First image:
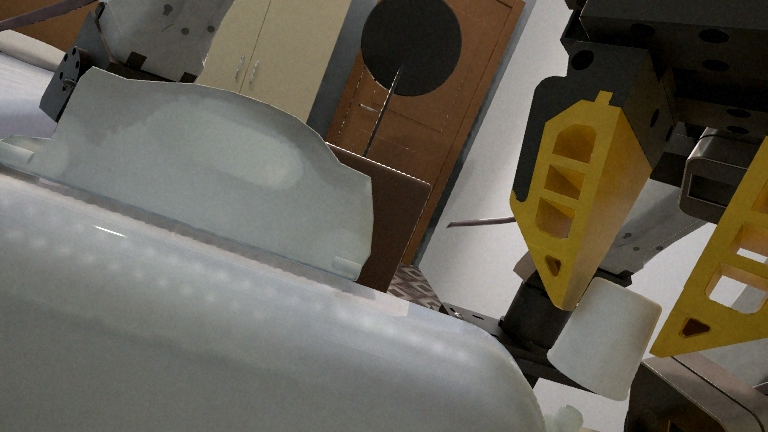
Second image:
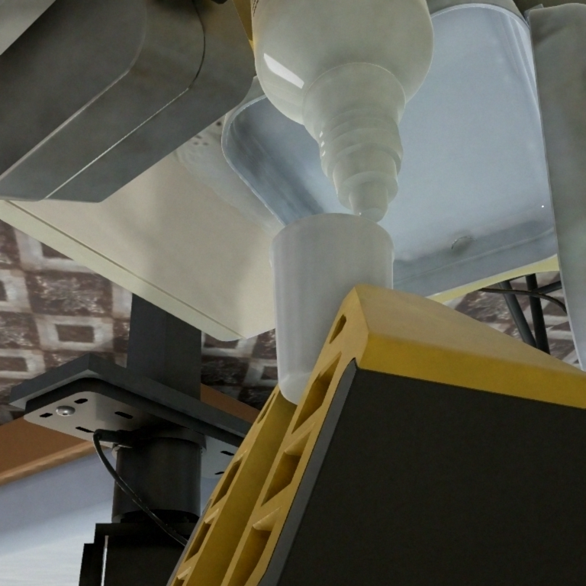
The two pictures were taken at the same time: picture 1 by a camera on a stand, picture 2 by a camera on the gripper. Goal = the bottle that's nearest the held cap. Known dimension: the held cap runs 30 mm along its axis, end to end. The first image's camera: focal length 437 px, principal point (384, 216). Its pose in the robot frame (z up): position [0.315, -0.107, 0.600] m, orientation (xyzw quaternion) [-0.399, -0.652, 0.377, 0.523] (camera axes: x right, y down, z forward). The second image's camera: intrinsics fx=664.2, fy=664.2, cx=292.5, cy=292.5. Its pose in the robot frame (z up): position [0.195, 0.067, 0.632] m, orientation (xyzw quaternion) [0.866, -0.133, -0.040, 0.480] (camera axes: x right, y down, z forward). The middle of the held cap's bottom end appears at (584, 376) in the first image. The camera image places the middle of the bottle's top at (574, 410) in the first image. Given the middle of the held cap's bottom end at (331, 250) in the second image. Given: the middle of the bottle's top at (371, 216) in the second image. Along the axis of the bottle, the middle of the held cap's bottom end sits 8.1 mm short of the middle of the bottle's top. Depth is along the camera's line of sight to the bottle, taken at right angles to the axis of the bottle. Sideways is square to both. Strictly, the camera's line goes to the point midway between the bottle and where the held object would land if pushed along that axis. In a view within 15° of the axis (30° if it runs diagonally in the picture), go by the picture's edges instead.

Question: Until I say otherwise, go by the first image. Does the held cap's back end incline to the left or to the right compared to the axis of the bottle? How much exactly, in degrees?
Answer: 1° left

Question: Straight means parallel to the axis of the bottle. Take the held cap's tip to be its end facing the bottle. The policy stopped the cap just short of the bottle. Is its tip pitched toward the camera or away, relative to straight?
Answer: Its tip is pitched toward the camera.

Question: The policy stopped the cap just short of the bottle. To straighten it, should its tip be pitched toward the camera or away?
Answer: Its tip should be pitched away from the camera.

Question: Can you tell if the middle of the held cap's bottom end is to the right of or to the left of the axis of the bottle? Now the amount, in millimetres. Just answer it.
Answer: 1.9 mm left

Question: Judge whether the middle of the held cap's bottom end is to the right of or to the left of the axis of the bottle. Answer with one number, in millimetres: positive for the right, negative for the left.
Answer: -1.9

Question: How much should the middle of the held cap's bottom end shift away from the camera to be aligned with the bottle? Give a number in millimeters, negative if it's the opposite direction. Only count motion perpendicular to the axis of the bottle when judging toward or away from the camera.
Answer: -8.8
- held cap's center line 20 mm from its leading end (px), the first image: (613, 319)
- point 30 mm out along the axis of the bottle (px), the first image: (621, 323)
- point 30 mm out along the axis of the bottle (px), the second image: (391, 345)
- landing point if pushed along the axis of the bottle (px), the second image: (327, 218)
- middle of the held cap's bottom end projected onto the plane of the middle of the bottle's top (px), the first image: (572, 398)

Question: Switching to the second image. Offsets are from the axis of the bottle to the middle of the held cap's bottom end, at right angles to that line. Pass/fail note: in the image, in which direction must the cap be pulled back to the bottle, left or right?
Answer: Right

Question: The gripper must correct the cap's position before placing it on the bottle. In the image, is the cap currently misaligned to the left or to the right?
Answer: To the left
